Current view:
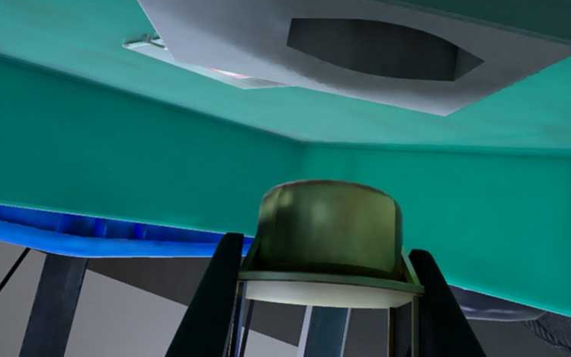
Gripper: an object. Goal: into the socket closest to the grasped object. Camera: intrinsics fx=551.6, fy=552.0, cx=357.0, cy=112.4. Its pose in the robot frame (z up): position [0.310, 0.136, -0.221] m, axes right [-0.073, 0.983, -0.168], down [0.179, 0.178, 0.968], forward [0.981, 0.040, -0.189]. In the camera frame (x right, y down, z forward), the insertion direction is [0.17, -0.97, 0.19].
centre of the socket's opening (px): (380, 53)
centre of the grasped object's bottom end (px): (331, 198)
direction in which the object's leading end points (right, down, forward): [0.04, -0.89, 0.45]
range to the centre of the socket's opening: 9.0 cm
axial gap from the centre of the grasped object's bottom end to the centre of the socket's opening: 23.7 mm
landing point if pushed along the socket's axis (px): (352, 76)
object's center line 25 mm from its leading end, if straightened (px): (306, 338)

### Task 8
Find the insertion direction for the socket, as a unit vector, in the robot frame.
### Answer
[0.00, 0.00, -1.00]

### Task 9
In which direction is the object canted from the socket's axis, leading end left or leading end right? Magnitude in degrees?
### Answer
left, 6 deg

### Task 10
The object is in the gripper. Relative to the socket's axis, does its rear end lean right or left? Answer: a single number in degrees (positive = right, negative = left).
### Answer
6

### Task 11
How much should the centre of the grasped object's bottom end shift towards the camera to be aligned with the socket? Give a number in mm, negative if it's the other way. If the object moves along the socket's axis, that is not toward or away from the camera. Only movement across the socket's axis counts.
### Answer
17.9

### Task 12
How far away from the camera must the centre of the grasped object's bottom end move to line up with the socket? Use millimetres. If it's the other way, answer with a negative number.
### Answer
-17.9

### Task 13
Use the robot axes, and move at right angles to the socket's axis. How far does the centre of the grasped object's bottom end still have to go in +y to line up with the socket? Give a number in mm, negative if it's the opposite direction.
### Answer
3.4

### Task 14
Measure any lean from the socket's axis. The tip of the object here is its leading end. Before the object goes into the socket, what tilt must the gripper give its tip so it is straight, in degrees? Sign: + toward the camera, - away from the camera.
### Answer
+16°

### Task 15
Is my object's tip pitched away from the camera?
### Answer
Yes.

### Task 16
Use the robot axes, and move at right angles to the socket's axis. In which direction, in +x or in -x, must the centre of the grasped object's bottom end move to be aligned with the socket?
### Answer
-x
